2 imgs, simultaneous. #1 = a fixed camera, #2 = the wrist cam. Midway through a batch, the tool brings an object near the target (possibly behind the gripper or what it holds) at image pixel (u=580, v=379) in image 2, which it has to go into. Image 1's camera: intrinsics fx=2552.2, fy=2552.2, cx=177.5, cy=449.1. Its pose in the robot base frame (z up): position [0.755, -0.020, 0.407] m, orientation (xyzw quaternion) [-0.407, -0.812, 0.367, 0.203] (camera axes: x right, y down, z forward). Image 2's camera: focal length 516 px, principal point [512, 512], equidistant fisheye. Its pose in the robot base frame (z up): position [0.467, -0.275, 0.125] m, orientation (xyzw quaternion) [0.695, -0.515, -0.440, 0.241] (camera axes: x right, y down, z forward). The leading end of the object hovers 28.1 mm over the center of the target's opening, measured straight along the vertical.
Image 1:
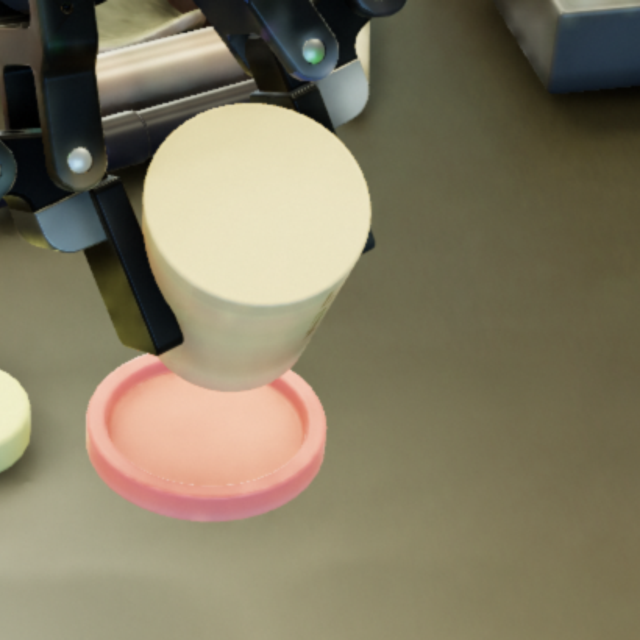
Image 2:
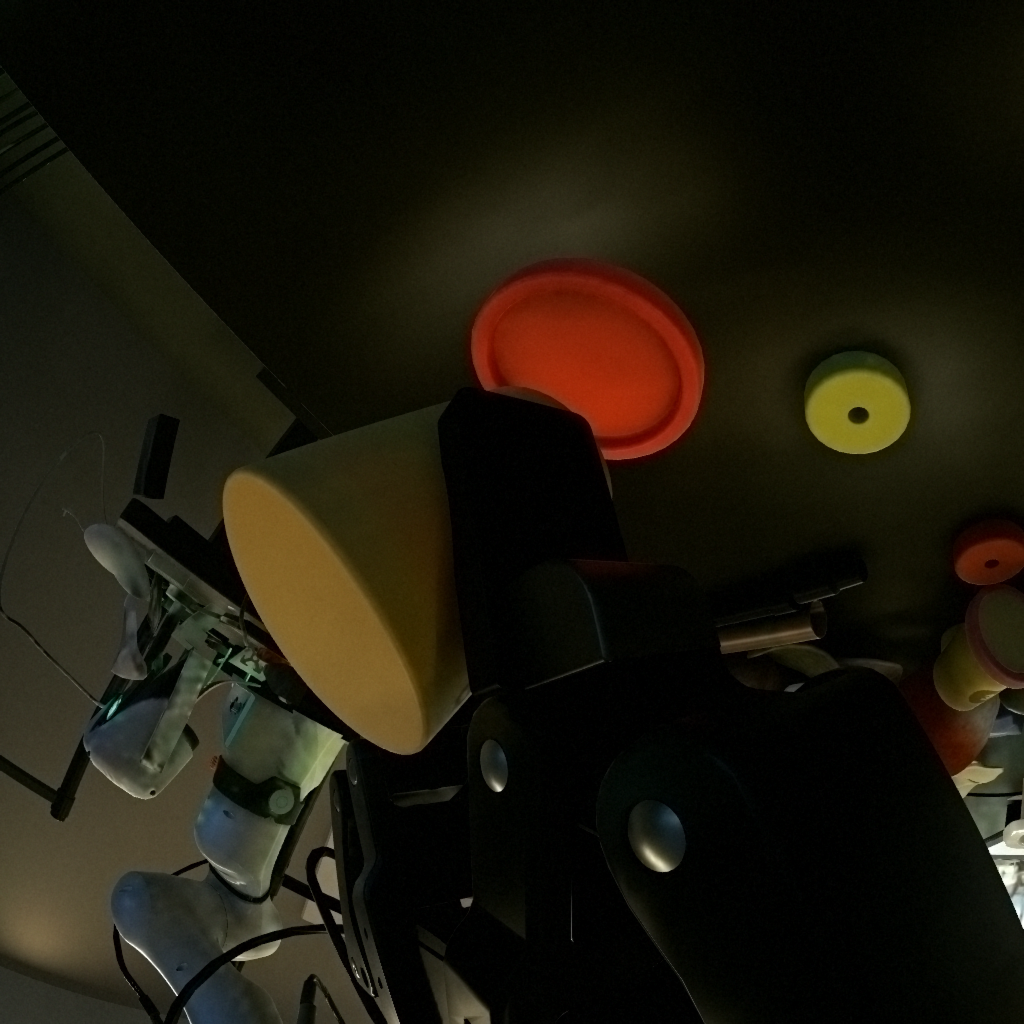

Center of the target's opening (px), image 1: [206, 417]
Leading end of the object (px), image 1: [225, 314]
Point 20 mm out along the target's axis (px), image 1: [209, 347]
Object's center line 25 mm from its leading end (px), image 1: [240, 263]
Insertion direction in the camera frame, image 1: [-0.03, 0.76, 0.65]
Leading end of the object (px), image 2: [528, 478]
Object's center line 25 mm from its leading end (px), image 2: [440, 535]
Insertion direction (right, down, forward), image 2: [0.36, -0.79, 0.50]
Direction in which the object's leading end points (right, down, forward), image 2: [0.60, -0.42, 0.68]
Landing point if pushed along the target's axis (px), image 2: [570, 386]
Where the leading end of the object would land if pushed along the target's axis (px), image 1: [220, 413]
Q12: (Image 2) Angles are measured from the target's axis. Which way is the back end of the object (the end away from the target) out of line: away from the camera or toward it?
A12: Toward it
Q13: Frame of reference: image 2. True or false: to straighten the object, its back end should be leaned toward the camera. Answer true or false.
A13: false
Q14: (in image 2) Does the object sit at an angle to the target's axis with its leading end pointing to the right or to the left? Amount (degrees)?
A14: 22° right
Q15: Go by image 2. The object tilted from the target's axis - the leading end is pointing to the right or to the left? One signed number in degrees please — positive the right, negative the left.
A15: +22
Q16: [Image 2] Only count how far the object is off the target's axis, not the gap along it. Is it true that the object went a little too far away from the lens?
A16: Yes
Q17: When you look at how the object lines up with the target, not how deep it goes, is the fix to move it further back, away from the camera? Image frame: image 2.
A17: No
